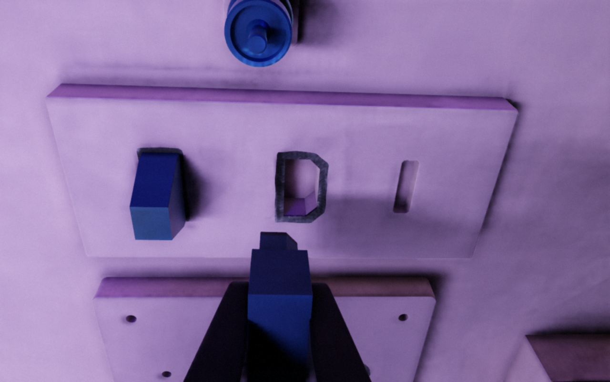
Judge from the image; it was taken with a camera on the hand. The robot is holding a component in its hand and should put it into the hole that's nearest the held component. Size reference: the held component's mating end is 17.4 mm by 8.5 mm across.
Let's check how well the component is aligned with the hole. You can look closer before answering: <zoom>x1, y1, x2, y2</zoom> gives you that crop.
<zoom>40, 12, 410, 382</zoom>
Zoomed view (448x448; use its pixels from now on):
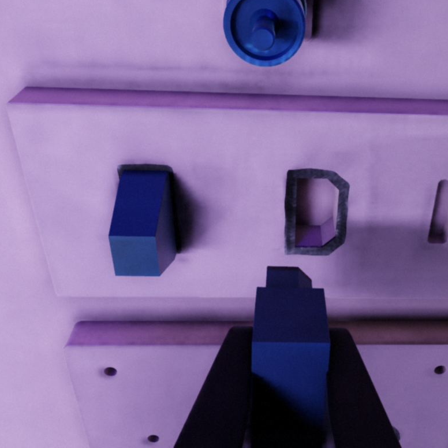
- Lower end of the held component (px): (288, 306)
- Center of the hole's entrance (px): (316, 214)
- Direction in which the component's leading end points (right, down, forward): [-0.06, -0.41, 0.91]
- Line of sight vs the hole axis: 32.5°
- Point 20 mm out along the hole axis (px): (321, 269)
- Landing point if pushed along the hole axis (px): (287, 235)
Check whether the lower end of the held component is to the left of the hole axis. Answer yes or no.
Yes
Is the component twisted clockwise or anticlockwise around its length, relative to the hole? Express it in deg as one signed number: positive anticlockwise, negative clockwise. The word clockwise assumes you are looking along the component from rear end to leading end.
-1.0
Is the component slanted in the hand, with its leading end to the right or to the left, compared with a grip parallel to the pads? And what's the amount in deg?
Left, 0.1°
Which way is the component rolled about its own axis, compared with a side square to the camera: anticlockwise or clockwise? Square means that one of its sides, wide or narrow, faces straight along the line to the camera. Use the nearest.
Clockwise
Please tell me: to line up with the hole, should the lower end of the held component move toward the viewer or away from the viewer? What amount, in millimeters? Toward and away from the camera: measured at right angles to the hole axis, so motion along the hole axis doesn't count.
Toward, 5.3 mm
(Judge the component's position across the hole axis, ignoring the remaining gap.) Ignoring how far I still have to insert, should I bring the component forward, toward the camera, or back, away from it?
I should bring it forward.
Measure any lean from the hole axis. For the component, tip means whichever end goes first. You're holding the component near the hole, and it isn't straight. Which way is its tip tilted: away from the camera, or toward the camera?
away
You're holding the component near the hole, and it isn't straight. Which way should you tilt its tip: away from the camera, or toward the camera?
toward
